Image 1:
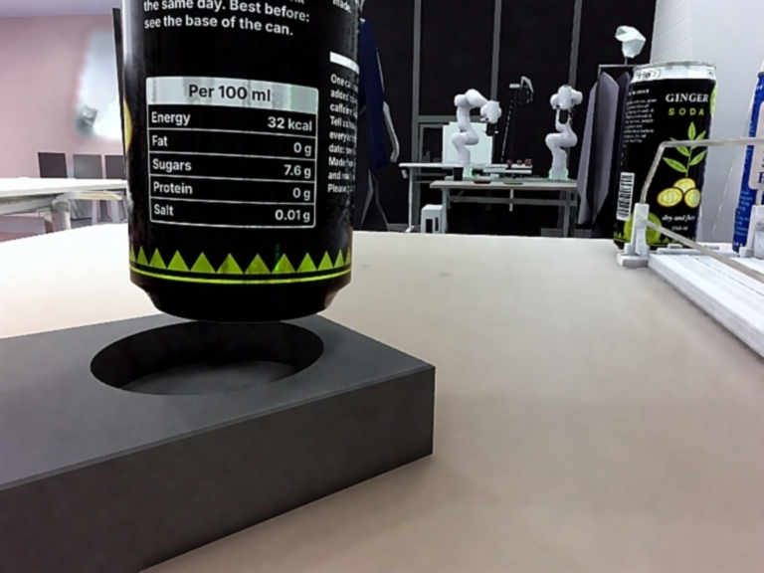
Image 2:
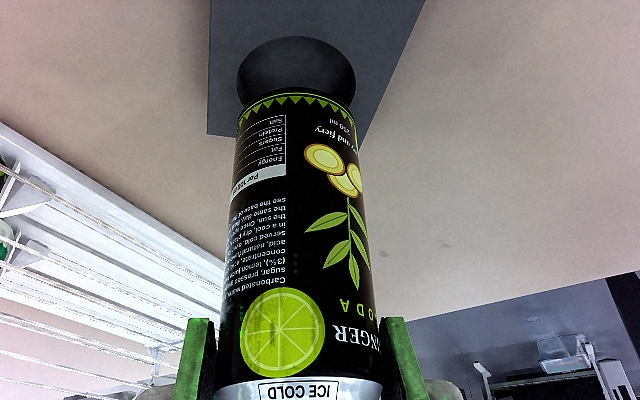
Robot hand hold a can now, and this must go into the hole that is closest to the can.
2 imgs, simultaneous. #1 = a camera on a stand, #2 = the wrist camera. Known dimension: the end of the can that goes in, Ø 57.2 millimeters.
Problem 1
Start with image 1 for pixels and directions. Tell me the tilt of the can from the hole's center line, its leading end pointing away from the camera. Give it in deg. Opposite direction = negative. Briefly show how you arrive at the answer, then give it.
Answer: If it were straight, the can would be seen about 75° from end-on
It's seen about 78° from end-on
Its back end leans 78 - 75 = 3° away from the camera, so its leading end points toward the camera
=> -3
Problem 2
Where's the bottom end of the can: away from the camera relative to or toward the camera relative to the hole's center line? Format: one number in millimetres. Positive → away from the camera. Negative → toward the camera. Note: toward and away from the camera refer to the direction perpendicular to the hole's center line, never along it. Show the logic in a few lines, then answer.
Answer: Image 1: leading end at [245, 303], hole at [213, 349]
Image 2: leading end at [296, 120], hole at [296, 89]
Let g be the gap along the axis, d the offset away from image 1's camera, and s the offset to the right in image 1
s ≈ 9.0 mm
In image 1 it looks 11.9 mm out along the axis: 0.95 g + 0.32 d - 0.01 s = 11.9
In image 2 it looks -0.3 mm across the axis (right is positive): 0.84 d - 0.54 s = -0.3
Solving: g = 10.8 mm, d = 5.4 mm
=> 5.4
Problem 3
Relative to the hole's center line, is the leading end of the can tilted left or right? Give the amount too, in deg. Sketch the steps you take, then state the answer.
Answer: Leading end at [245, 303]
50 mm back along its center line: [245, 113]
If it were straight, that would be at [236, 112]
The difference has a component of 9.6 px right
At about 4.03 px/mm, that's 9.6 / 4.03 = 2.4 mm
Its back end leans asin(2.4 / 50) = 3° that way, so its leading end points left
=> 3° left
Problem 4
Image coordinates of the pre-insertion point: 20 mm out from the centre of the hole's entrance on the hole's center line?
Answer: [208, 275]
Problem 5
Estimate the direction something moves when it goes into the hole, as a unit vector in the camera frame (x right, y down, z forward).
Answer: [-0.01, 0.97, 0.23]
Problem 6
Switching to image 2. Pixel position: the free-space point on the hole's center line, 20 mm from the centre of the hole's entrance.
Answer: [296, 117]
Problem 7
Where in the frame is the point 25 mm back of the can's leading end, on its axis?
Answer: [296, 160]
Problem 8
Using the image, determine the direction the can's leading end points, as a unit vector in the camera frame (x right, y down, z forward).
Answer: [-0.04, -0.84, 0.54]
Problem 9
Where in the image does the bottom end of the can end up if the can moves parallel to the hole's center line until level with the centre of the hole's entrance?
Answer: [296, 105]
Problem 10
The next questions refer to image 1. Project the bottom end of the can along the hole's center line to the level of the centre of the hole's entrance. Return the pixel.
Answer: [247, 340]
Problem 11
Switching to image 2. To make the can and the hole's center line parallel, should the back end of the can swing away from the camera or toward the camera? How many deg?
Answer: 3° toward
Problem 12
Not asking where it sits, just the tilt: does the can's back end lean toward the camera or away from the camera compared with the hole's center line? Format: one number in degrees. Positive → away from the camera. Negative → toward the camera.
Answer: 3
